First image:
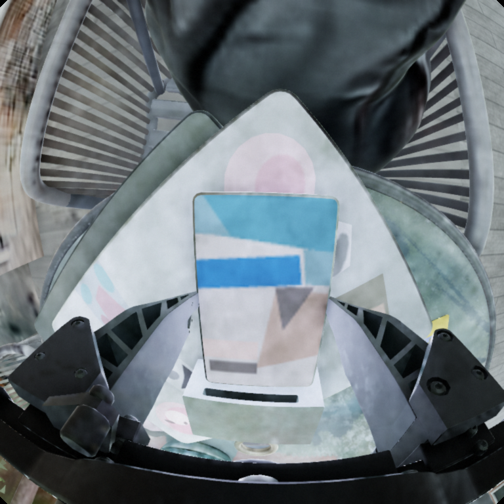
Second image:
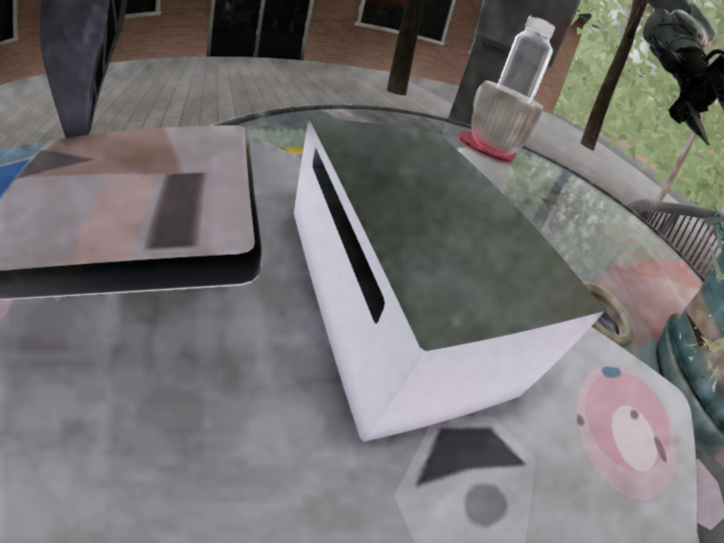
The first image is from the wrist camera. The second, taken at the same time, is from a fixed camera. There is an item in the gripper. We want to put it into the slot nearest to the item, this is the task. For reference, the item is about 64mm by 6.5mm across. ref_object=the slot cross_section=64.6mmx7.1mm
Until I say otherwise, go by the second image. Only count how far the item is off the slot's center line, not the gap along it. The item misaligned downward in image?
No

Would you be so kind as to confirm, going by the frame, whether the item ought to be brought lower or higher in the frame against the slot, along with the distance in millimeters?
Lower, 7.8 mm

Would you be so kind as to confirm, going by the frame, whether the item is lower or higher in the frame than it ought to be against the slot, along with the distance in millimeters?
Higher, 7.8 mm
